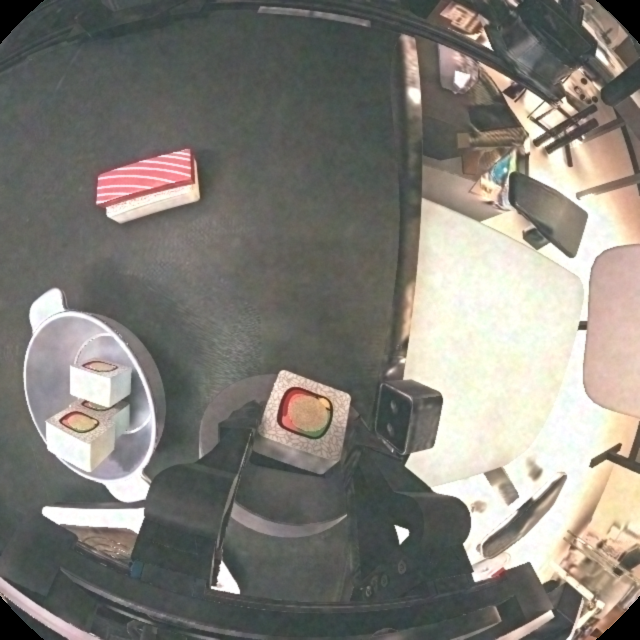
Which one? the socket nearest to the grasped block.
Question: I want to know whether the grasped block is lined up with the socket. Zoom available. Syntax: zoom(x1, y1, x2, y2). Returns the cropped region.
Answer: zoom(230, 390, 370, 530)
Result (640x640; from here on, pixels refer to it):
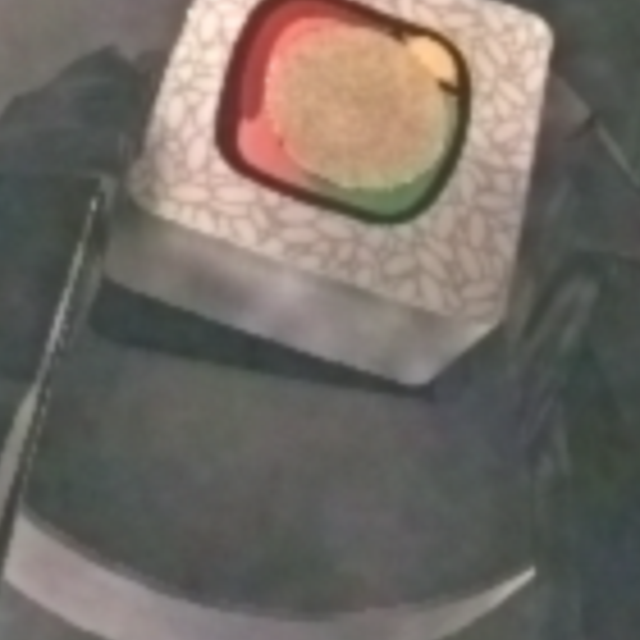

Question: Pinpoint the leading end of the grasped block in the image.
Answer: (305, 191)

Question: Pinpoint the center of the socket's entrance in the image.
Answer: (290, 219)

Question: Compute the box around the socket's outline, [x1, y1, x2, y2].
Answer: [77, 44, 471, 406]

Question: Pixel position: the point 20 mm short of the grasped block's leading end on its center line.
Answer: (354, 112)

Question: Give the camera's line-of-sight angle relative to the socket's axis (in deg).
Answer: 36.9°

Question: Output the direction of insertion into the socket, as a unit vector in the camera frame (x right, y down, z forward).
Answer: [-0.31, 0.81, 0.49]

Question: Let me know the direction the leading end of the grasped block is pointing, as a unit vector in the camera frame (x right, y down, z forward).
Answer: [-0.30, 0.70, 0.65]

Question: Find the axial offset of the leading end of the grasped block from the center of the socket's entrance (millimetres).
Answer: 5.6 mm

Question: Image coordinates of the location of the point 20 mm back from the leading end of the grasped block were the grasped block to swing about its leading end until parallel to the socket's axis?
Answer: (355, 80)

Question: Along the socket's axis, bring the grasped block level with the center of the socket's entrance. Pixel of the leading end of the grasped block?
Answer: (293, 218)

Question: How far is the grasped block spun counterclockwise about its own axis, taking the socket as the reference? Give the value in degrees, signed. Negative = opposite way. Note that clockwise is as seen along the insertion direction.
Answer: -8.9

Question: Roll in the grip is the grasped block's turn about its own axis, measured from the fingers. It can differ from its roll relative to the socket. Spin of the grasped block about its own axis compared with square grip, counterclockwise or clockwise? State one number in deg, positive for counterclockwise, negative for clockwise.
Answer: -8.2

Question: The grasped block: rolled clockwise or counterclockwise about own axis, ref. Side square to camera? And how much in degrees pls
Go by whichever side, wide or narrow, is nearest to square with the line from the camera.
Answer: Counterclockwise, 13.1°

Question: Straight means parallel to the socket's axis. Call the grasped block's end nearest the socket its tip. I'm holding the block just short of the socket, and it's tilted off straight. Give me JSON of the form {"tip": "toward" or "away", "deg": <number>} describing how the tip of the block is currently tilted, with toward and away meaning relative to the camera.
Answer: {"tip": "away", "deg": 10.7}

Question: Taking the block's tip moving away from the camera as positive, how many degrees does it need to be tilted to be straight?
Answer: -10.7°

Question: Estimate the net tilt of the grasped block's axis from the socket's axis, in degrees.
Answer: 11.2°
